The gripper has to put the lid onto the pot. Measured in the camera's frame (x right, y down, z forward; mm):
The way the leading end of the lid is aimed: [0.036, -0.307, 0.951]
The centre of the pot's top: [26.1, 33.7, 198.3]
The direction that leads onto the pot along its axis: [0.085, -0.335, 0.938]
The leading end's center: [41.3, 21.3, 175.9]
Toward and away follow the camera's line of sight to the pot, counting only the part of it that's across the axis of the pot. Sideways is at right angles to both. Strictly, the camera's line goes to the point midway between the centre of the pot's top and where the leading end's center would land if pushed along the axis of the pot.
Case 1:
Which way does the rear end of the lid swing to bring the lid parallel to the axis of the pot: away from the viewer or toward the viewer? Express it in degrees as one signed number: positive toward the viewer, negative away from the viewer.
-1
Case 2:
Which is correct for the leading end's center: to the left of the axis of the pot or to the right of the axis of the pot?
Right
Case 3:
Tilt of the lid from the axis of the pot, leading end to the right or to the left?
Left
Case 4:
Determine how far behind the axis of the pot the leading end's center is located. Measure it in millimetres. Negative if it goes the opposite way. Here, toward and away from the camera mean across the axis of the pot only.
-15.2
